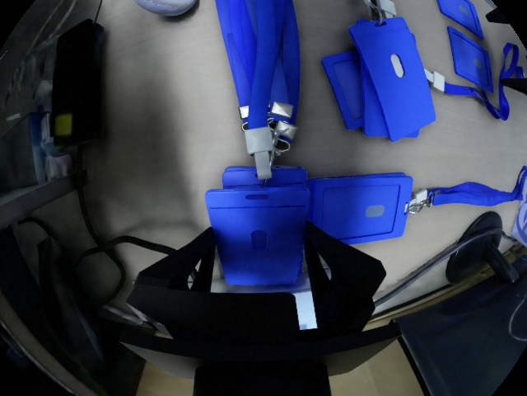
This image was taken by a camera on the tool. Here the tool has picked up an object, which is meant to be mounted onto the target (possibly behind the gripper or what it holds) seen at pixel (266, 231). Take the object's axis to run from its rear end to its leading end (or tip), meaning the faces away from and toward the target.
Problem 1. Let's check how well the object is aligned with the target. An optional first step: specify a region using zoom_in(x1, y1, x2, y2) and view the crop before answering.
zoom_in(160, 110, 400, 350)
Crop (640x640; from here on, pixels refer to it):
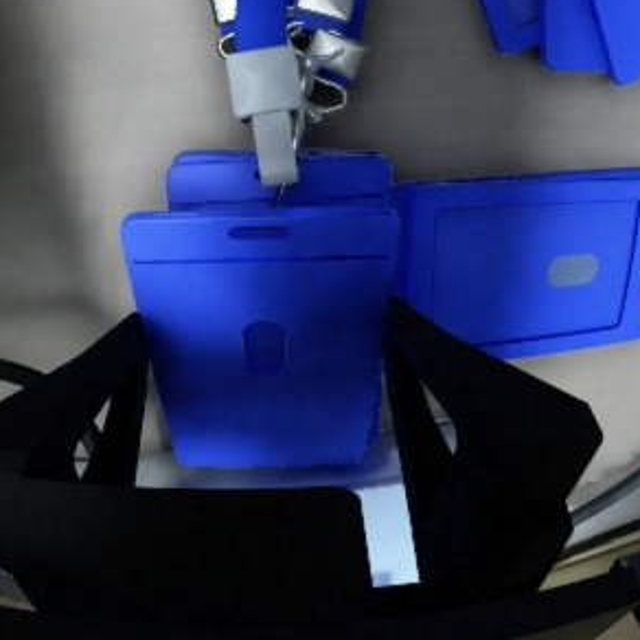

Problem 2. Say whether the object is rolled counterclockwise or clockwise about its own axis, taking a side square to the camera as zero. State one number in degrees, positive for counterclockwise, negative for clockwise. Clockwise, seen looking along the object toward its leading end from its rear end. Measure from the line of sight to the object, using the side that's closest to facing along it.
1.8

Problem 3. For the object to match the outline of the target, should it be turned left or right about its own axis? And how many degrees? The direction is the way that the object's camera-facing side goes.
0.9° left

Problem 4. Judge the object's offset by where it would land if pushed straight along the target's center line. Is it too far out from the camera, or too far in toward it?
Too far out from the camera, 2.5 mm.

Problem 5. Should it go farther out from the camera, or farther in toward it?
Farther in toward the camera, 2.5 mm.

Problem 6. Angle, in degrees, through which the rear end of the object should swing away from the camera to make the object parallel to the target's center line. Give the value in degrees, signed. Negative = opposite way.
-16.6

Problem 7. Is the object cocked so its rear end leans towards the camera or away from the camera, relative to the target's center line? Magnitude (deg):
16.6° away
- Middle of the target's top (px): (284, 324)
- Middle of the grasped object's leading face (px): (265, 361)
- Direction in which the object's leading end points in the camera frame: [-0.01, -0.58, 0.82]
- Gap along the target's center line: 19.0 mm
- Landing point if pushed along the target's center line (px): (265, 331)
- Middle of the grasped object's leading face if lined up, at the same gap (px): (286, 353)
